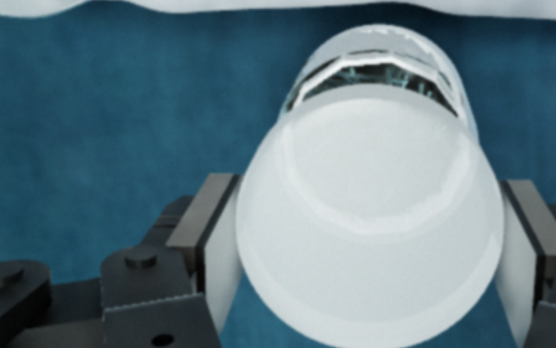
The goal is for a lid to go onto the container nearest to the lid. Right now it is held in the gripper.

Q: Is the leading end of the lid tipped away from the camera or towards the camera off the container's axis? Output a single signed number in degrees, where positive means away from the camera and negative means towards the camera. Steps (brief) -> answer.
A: If it were straight, the lid would be seen about 25° from end-on
It's seen about 21° from end-on
Its tail end leans 25 - 21 = 4° towards the camera, so its leading end points away from the camera
Answer: 4
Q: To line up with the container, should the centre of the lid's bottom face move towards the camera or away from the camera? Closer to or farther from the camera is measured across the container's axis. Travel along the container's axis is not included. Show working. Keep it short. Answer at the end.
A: Leading end at (369, 206), container at (375, 148)
Gap along the axis ≈ 27.9 mm
Pushed straight on, it lands at (373, 160)
Its miss has a component of 11.7 px away from the camera
Scale that way ≈ 3.75 px/mm
Offset = 11.7 / 3.75 = 3.1 mm
Answer: towards
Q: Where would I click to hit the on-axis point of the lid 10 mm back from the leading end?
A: (369, 225)
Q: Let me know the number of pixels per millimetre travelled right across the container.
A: 4.0
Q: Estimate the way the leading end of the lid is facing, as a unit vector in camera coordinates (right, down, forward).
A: [0.02, -0.17, 0.98]
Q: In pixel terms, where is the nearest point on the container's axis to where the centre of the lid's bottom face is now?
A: (372, 193)
